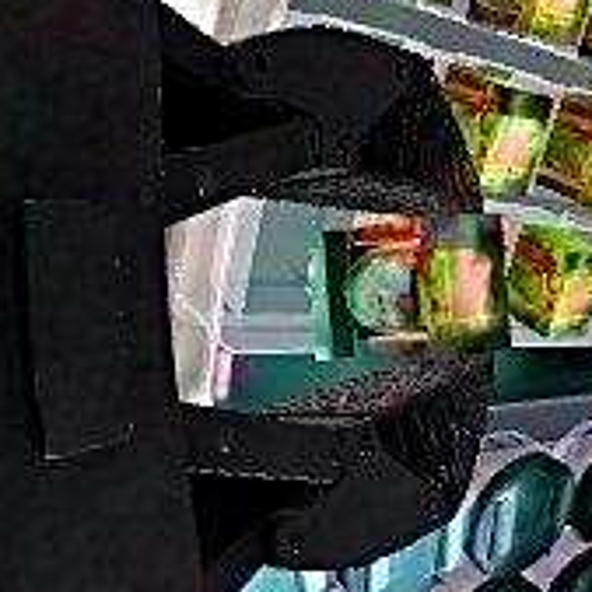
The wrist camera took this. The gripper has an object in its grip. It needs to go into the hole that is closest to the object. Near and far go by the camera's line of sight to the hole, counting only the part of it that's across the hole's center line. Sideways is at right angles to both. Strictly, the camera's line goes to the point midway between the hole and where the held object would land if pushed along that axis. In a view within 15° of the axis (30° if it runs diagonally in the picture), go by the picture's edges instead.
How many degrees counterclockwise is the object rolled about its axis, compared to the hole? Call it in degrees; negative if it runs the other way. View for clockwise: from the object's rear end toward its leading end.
6
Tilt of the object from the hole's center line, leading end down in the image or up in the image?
Down
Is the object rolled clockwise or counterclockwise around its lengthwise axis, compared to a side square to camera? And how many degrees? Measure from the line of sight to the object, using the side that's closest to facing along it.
1° counterclockwise
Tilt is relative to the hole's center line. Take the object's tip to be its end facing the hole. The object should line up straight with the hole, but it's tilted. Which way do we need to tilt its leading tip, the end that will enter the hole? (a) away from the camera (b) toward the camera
b
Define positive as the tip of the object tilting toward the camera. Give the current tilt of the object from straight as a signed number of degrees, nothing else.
-13
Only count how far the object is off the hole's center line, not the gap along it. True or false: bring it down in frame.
True
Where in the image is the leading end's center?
(357, 291)
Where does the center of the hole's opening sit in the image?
(313, 265)
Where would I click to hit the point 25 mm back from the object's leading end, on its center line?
(407, 288)
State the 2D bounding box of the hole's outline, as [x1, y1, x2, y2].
[239, 191, 386, 331]
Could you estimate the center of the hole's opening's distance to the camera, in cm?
25.3 cm
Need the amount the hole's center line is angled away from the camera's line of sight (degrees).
34
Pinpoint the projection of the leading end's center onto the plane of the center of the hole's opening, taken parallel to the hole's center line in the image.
(324, 265)
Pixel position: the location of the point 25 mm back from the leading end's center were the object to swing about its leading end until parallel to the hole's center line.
(404, 328)
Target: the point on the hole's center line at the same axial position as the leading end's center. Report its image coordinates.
(345, 292)
